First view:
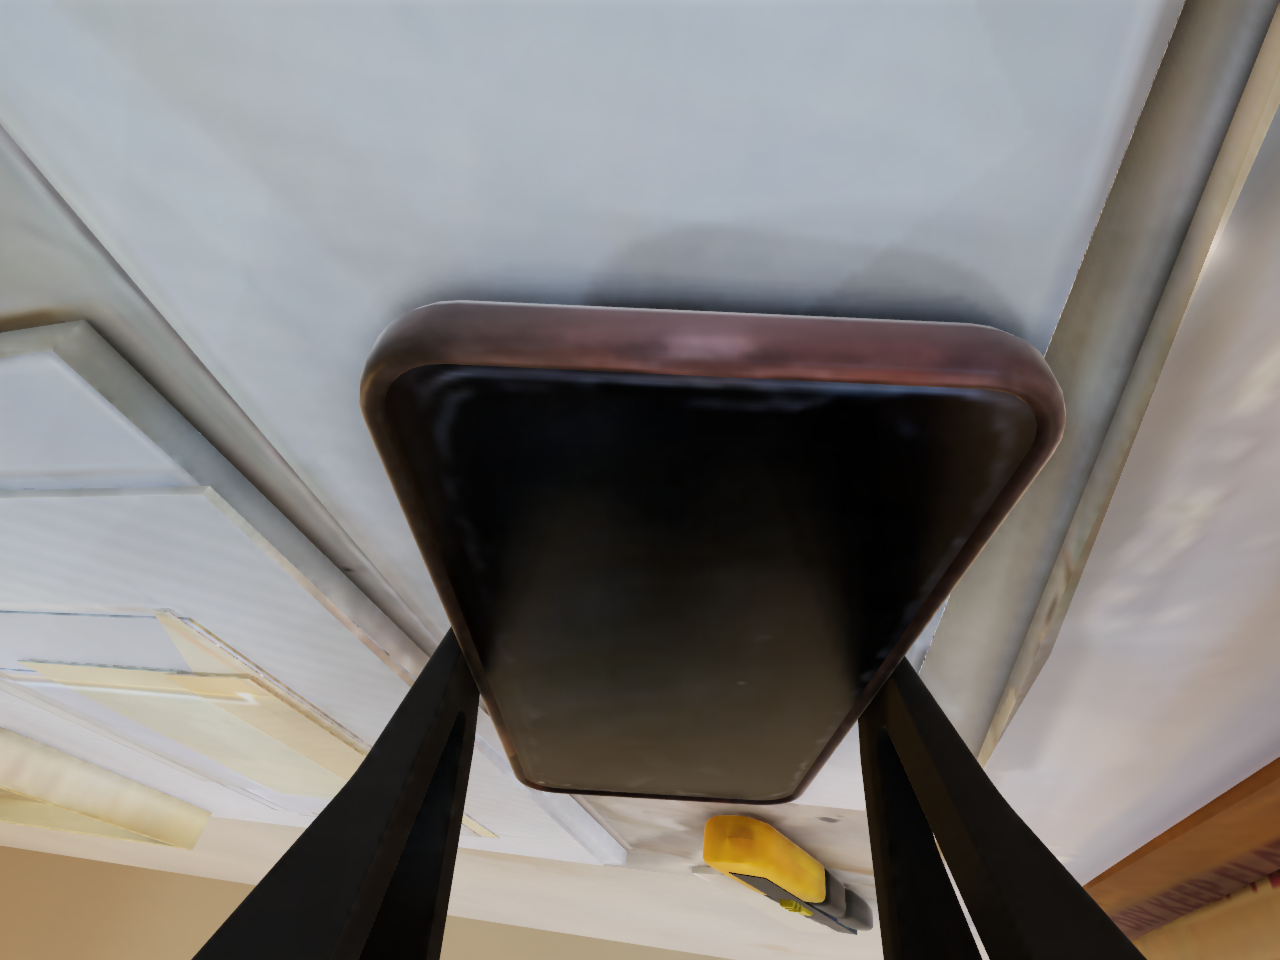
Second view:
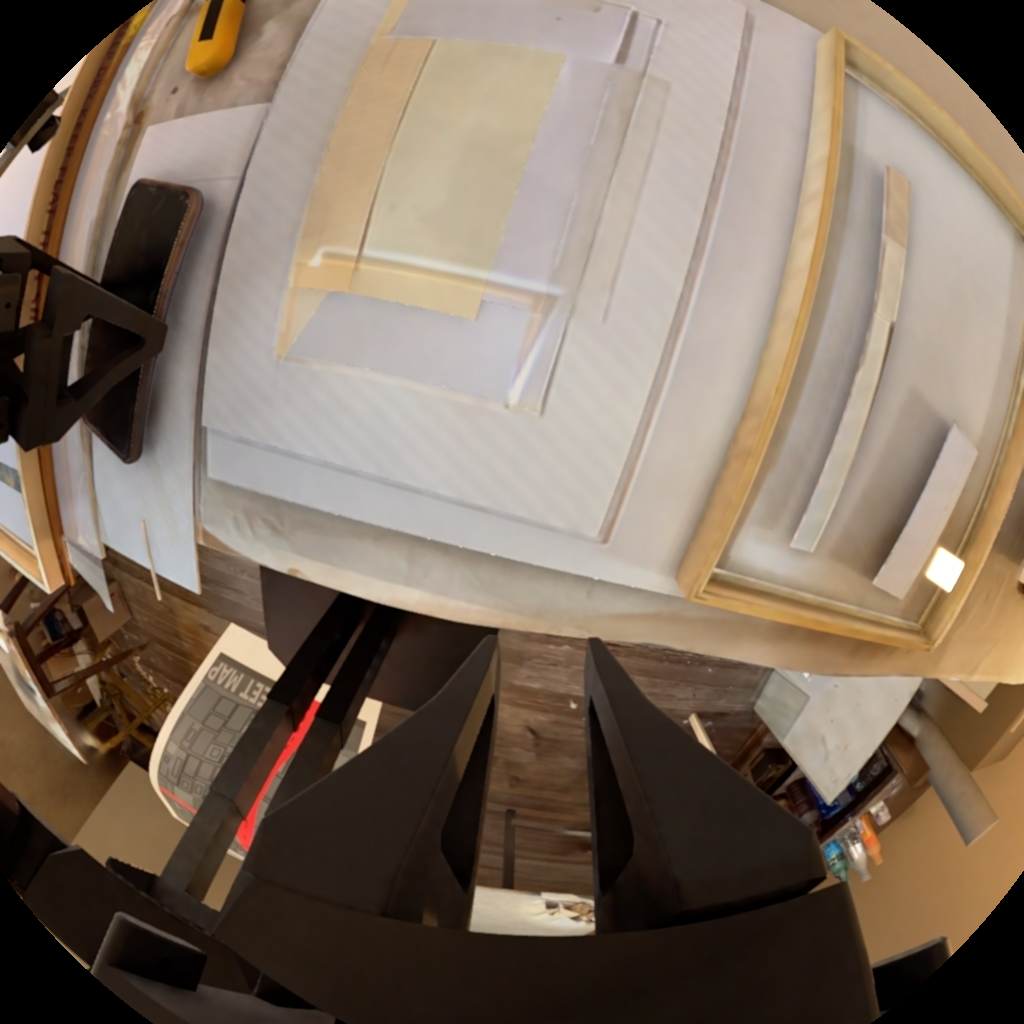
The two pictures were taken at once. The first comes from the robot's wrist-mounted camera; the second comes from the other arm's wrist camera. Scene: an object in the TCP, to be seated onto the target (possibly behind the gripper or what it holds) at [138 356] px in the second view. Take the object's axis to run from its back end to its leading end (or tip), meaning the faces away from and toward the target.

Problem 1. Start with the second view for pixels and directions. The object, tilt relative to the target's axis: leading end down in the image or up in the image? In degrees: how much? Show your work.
Leading end at (131, 318)
10 mm back along its center line: (117, 319)
If it were straight, that would be at (118, 319)
The difference has a component of 0.4 px up in the image
At about 1.86 px/mm, that's 0.4 / 1.86 = 0.2 mm
Its back end leans asin(0.2 / 10) = 1° that way, so its leading end points down in the image
Answer: 1 deg down
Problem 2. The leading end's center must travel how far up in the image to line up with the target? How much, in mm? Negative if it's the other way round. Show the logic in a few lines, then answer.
Leading end at (131, 318), target at (138, 356)
Gap along the axis ≈ 4.9 mm
Pushed straight on, it lands at (138, 318)
Its miss has a component of 38.5 px up in the image
Scale that way ≈ 1.78 px/mm
Offset = 38.5 / 1.78 = 21.6 mm
Answer: -21.6
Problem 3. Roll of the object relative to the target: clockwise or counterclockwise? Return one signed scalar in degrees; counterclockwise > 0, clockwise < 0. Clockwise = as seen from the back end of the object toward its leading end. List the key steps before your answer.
Across its leading end, its midline runs from (113, 439) to (175, 185)
Matched to the target, that would run from (124, 447) to (162, 185)
So it's rolled about 11° clockwise
Answer: -11
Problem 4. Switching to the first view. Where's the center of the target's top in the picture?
(635, 554)
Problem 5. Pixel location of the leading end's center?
(673, 640)
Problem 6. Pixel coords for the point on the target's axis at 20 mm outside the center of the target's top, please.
(615, 664)
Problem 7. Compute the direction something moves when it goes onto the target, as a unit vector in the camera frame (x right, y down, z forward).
[0.15, -0.76, 0.63]
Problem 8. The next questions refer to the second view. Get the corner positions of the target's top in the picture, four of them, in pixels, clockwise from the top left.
(143, 126), (273, 101), (200, 599), (101, 542)
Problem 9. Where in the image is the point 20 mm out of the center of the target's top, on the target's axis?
(111, 361)
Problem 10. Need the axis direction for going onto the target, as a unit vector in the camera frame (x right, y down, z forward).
[0.07, -0.37, 0.93]
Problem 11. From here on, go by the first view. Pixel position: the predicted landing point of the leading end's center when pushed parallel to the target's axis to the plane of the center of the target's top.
(675, 617)
